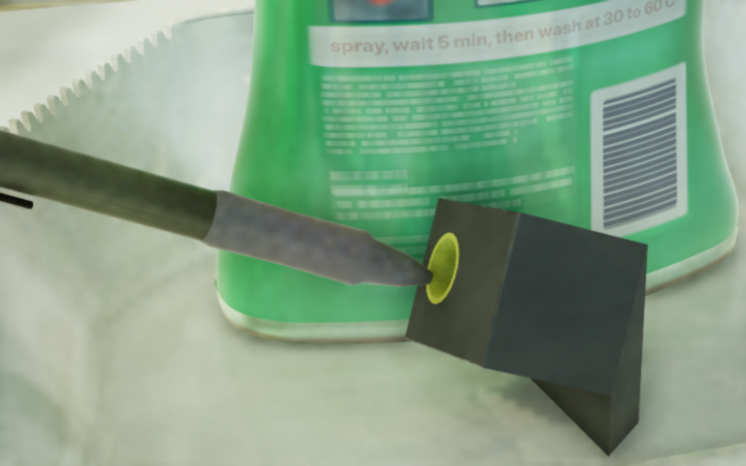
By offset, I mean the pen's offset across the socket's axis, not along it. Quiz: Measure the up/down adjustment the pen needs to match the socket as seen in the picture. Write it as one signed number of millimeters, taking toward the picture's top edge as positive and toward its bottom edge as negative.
+2.4 mm

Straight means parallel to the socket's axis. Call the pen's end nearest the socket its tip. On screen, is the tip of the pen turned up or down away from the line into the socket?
down

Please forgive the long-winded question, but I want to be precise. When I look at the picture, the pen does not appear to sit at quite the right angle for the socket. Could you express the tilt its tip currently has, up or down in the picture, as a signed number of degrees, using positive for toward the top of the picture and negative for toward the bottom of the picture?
-2°

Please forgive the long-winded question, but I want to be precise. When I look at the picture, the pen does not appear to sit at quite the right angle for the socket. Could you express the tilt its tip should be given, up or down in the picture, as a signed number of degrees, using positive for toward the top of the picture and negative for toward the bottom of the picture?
+2°
